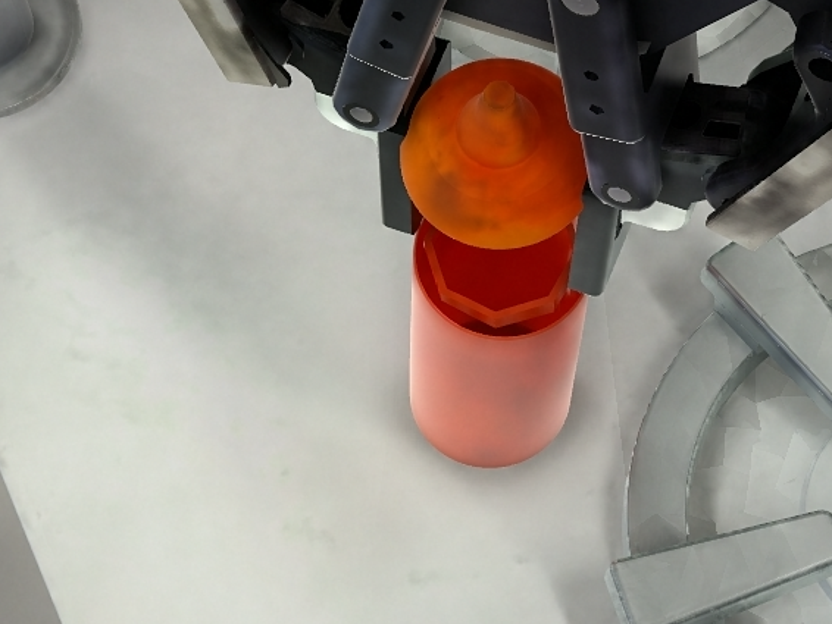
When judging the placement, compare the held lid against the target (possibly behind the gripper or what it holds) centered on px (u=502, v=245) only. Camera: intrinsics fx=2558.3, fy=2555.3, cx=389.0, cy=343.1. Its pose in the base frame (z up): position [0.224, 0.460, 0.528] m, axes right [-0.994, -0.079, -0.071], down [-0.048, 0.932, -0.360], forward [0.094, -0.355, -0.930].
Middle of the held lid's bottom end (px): [500, 155]
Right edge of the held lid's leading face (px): [601, 146]
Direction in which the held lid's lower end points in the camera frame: [0.09, 0.29, 0.95]
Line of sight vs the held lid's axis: 21 degrees
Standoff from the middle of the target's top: 33 mm
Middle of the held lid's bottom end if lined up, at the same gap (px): [496, 171]
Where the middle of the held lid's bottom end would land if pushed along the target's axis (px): [506, 230]
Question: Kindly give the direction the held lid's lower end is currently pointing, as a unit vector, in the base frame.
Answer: [-0.01, -0.07, -1.00]
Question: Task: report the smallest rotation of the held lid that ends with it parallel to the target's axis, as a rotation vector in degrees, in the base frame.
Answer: [4, -1, 0]
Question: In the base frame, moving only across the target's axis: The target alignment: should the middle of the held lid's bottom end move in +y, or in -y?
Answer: +y
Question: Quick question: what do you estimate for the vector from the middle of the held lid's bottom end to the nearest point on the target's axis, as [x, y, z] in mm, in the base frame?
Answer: [0.5, 3.1, 0.0]
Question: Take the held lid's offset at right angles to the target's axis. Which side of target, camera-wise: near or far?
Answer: Far.
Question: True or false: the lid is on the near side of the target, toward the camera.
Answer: False
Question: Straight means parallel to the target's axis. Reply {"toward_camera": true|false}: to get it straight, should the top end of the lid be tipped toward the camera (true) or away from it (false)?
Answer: {"toward_camera": false}
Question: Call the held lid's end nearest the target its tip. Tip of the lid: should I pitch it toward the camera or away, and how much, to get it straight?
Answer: Toward, 4°
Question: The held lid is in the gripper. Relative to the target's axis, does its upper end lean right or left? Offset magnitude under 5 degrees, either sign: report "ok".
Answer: ok
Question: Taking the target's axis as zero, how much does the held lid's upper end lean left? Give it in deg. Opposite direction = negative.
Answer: 1
